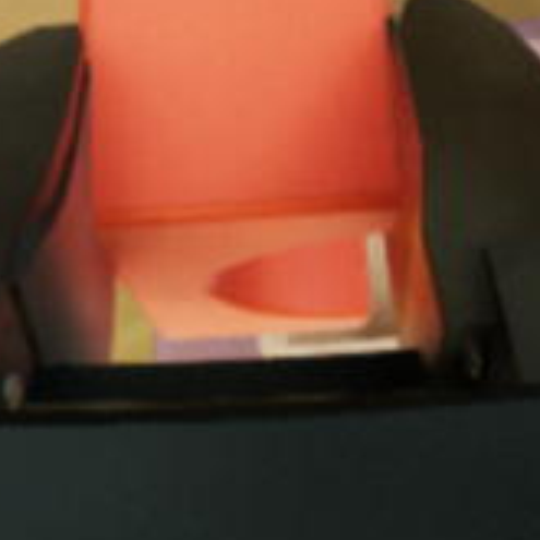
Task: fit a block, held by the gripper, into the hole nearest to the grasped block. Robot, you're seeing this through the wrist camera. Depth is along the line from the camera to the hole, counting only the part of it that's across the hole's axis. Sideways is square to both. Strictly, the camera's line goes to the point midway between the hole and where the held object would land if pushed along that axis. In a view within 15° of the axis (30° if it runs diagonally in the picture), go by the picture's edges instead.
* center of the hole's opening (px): (367, 238)
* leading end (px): (259, 236)
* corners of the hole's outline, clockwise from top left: (261, 153), (458, 130), (480, 329), (270, 348)
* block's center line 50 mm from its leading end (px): (233, 97)
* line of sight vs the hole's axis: 16°
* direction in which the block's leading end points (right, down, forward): [0.10, 0.36, 0.93]
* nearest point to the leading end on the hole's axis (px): (353, 202)
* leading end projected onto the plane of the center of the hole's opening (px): (283, 267)
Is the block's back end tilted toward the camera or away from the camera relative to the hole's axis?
toward
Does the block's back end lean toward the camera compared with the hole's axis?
yes
